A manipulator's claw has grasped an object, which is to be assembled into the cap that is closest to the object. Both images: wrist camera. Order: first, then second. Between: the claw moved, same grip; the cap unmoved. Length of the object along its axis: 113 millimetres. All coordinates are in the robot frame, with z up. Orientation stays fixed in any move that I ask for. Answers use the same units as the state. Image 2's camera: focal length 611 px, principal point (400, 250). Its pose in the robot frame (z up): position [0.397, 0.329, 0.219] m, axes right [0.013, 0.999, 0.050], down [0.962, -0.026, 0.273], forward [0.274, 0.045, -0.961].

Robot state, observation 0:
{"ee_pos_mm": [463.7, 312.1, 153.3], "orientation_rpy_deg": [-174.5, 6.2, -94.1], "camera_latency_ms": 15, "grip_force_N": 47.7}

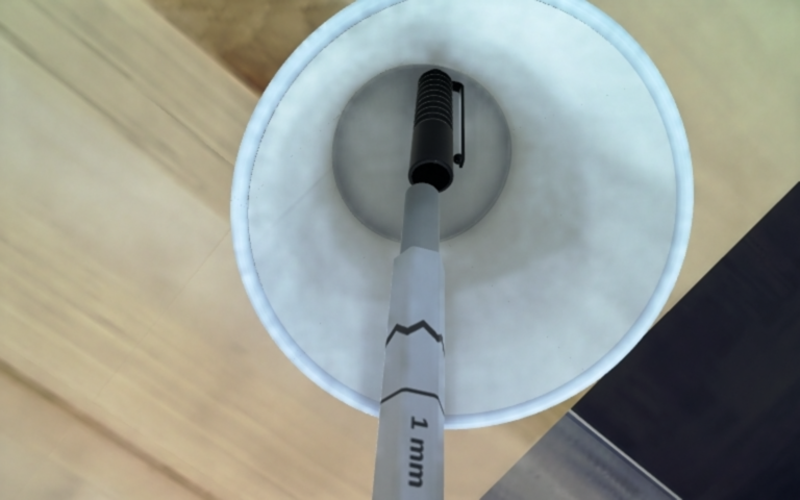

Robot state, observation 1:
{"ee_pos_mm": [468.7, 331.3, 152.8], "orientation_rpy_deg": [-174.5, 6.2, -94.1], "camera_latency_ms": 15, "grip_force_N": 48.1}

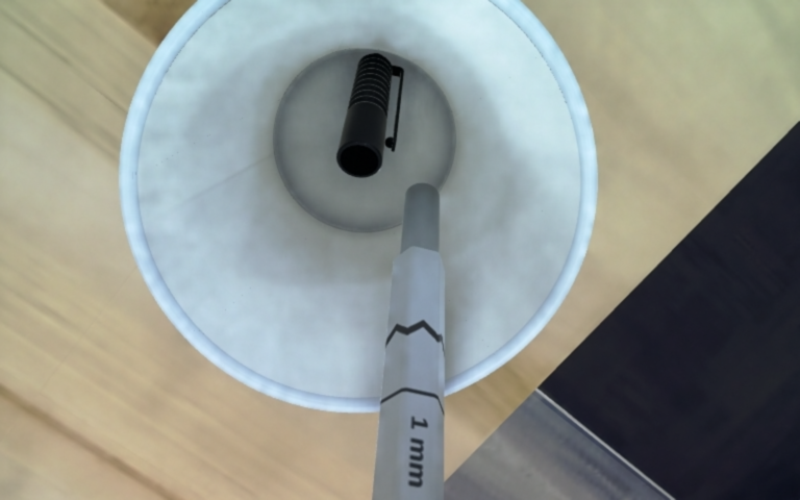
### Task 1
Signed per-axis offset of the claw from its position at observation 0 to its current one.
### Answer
[5.0, 19.2, -0.5]
